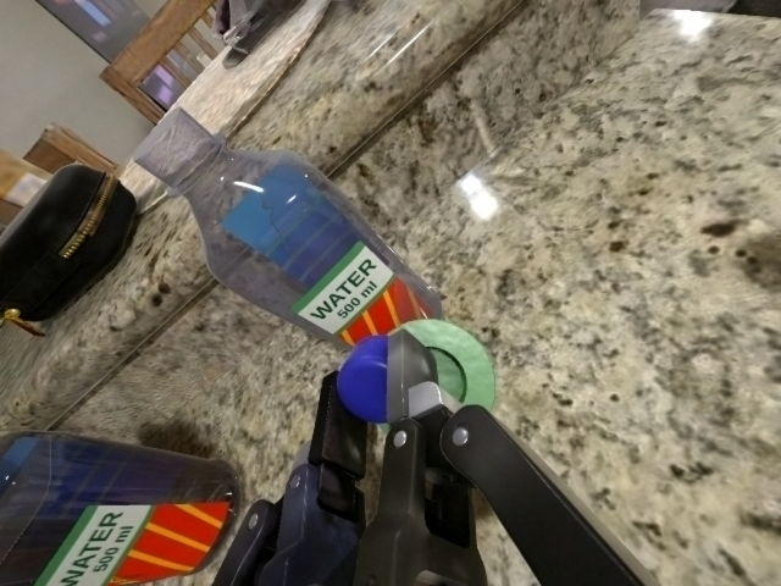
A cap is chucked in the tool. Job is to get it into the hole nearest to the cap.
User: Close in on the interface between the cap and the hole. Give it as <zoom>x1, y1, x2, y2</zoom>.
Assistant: <zoom>250, 210, 520, 480</zoom>
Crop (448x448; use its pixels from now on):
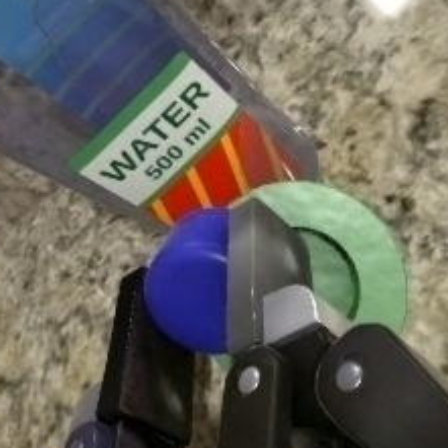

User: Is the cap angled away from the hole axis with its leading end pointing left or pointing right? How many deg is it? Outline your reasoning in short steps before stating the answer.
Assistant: Leading end at (223, 261)
10 mm back along its center line: (212, 284)
If it were straight, that would be at (218, 266)
The difference has a component of 6.2 px left
At about 4.21 px/mm, that's 6.2 / 4.21 = 1.5 mm
Its tail end leans asin(1.5 / 10) = 9° that way, so its leading end points right
=> 9 degrees right

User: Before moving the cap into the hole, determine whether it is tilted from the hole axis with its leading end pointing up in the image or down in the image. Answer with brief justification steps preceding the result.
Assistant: Leading end at (223, 261)
10 mm back along its center line: (212, 284)
If it were straight, that would be at (218, 266)
The difference has a component of 19.1 px down in the image
At about 4.32 px/mm, that's 19.1 / 4.32 = 4.4 mm
Its tail end leans asin(4.4 / 10) = 26° that way, so its leading end points up in the image
=> up

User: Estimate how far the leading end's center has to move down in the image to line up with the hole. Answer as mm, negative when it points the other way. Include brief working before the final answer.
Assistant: Leading end at (223, 261), hole at (297, 289)
Gap along the axis ≈ 9.5 mm
Pushed straight in, it lands at (227, 256)
Its miss has a component of 31.8 px up in the image
Scale that way ≈ 3.81 px/mm
Offset = 31.8 / 3.81 = 8.3 mm
=> +8.3
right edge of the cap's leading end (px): (284, 267)
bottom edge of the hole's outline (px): (297, 353)
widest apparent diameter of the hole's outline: 128 px
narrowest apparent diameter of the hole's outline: 124 px
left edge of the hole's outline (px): (235, 288)
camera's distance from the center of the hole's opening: 15.5 cm
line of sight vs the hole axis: 10 degrees
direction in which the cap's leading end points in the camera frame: [0.23, -0.36, 0.91]
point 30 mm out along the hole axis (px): (300, 313)
